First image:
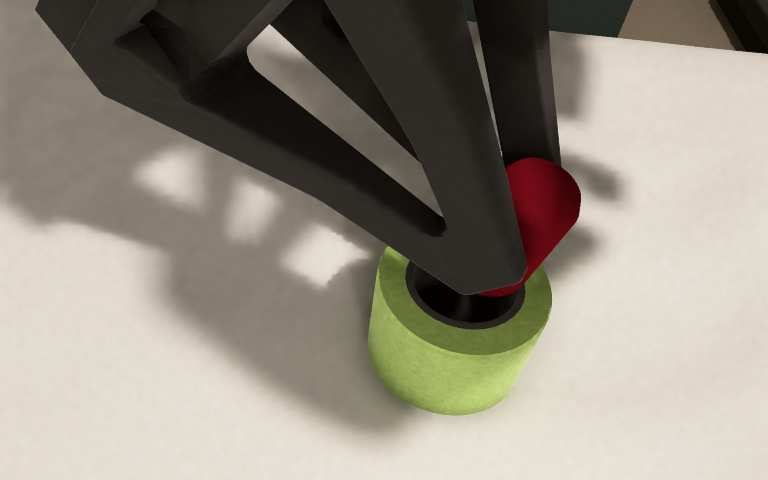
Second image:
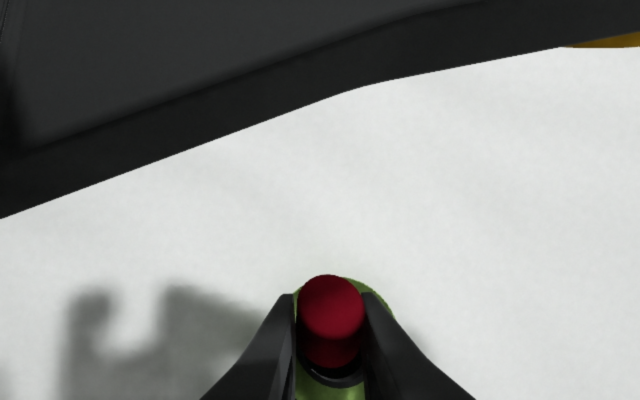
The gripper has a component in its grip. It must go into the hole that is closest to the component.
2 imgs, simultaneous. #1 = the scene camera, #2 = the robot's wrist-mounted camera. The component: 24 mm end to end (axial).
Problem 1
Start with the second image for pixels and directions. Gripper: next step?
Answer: Tilt the component's tail end 2 degrees left and 13 degrees toward the bottom of the picture, pivoting on its leading end. Move the component 2.6 mm right and 1.9 mm toward the bottom of the picture. Then push it straight in.
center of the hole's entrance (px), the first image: (465, 279)
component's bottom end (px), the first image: (485, 259)
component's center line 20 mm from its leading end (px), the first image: (530, 202)
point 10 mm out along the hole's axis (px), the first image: (475, 247)
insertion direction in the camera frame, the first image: [-0.10, 0.67, 0.74]
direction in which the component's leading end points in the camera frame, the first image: [-0.26, 0.52, 0.81]
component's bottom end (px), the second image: (328, 333)
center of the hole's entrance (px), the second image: (336, 341)
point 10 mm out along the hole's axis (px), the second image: (339, 340)
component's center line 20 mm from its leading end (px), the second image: (336, 309)
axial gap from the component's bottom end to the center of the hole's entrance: 5.4 mm
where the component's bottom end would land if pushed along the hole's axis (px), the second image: (326, 334)
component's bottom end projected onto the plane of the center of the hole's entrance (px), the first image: (479, 276)
